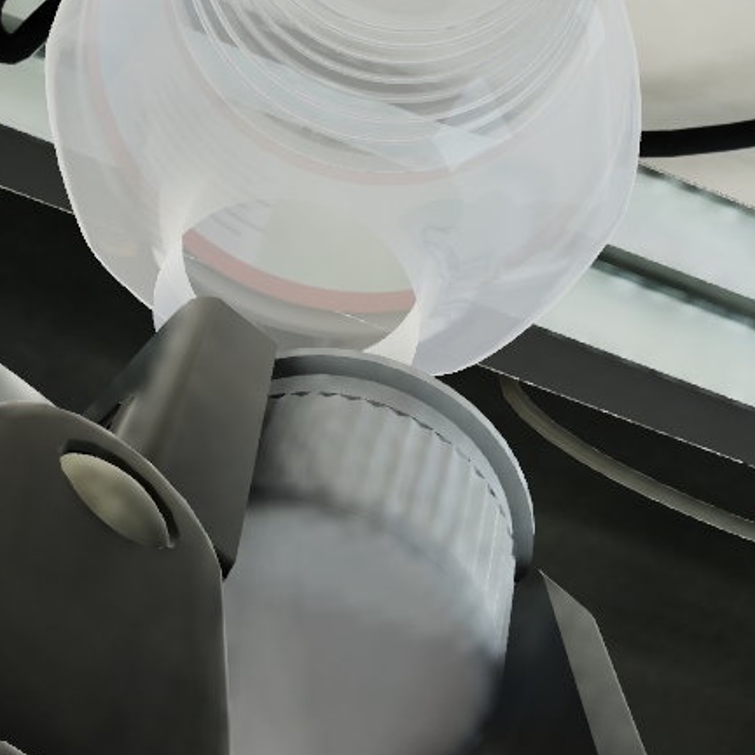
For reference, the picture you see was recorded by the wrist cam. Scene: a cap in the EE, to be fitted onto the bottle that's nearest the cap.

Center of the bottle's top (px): (303, 254)
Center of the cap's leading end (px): (342, 513)
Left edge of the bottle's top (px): (175, 226)
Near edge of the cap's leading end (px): (381, 351)
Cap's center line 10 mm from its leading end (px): (314, 601)
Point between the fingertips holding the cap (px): (306, 563)
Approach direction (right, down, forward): [0.09, -0.45, 0.89]
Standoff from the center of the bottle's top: 32.1 mm
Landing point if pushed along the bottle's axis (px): (377, 299)
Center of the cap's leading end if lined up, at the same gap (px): (246, 459)
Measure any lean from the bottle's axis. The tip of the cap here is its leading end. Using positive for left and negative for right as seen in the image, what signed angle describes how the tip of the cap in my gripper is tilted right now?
-5°
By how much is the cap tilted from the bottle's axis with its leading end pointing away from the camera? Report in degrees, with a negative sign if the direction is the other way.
1
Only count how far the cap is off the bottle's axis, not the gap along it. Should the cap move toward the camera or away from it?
toward
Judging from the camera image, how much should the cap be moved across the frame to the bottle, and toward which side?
7.5 mm toward the left
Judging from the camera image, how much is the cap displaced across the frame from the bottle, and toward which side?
7.5 mm toward the right
